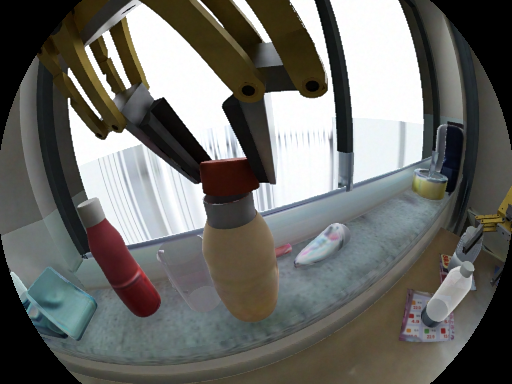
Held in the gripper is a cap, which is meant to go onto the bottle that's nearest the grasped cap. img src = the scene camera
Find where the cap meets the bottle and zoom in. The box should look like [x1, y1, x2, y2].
[160, 110, 280, 230]
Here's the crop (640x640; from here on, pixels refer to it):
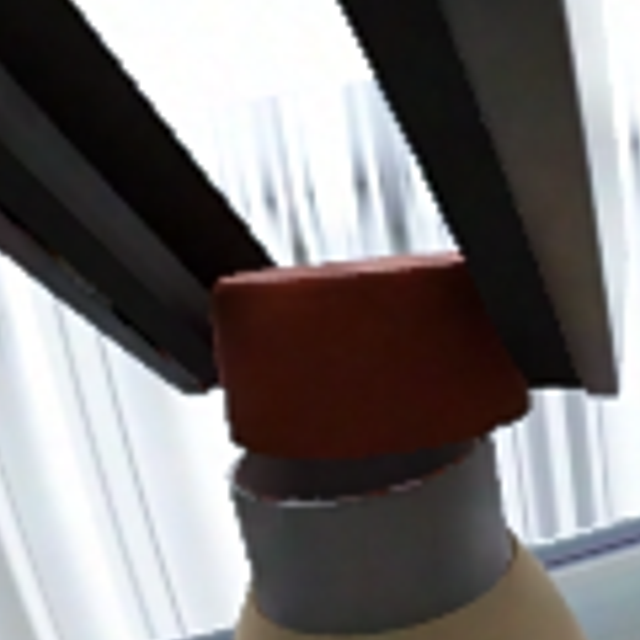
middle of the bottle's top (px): (357, 446)
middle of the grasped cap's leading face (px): (379, 417)
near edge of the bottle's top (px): (365, 501)
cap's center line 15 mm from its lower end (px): (367, 302)
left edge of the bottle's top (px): (224, 471)
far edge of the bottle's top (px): (351, 404)
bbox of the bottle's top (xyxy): [225, 398, 492, 507]
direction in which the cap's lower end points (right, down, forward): [0.07, 0.97, 0.24]
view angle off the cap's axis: 78.0°
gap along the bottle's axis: 3.4 mm
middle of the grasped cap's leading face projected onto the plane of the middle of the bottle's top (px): (383, 440)

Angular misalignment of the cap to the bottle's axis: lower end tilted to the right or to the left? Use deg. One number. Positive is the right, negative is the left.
-4.2

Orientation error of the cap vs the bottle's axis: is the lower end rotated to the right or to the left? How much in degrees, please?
left, 4.2°

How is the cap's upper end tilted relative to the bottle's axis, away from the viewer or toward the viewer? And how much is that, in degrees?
away, 6.9°

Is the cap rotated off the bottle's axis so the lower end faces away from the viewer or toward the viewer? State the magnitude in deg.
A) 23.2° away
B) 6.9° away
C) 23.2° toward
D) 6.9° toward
D
